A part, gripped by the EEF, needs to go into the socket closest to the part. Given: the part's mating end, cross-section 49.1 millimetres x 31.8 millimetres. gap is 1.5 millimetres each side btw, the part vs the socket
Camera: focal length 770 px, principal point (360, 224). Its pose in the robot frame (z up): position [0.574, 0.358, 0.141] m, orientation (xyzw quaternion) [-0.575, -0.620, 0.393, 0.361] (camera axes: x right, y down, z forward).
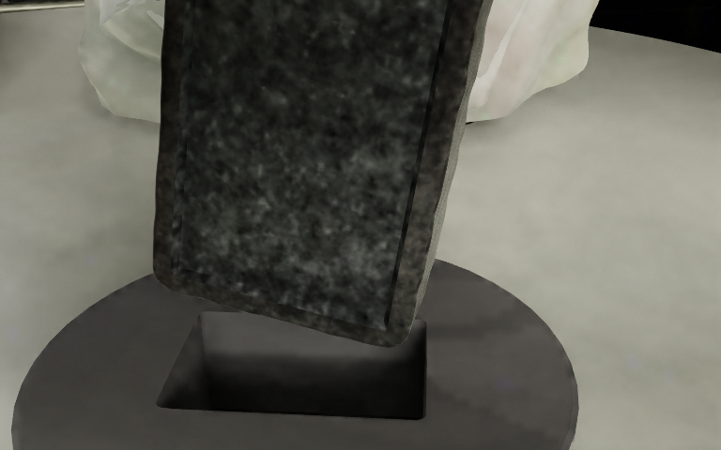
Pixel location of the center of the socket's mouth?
(301, 360)
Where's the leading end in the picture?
(299, 283)
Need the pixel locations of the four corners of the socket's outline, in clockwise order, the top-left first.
(200, 311), (426, 319), (426, 420), (152, 407)
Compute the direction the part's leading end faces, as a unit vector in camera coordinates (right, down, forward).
[-0.15, 0.89, 0.43]
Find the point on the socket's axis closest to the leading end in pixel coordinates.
(297, 282)
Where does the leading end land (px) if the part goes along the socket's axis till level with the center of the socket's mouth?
(303, 360)
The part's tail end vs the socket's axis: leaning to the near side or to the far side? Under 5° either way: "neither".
neither
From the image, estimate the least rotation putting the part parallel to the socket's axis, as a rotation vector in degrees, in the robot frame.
[9, 1, 0]
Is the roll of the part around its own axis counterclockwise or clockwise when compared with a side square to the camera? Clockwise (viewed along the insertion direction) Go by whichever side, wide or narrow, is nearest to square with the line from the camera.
clockwise
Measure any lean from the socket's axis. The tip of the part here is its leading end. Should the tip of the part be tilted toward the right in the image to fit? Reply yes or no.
yes
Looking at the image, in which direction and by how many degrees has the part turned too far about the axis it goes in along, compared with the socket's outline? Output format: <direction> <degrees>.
clockwise 9
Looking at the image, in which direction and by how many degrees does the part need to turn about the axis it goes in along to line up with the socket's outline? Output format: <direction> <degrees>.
counterclockwise 9
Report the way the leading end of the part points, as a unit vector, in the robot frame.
[0.01, -0.16, -0.99]
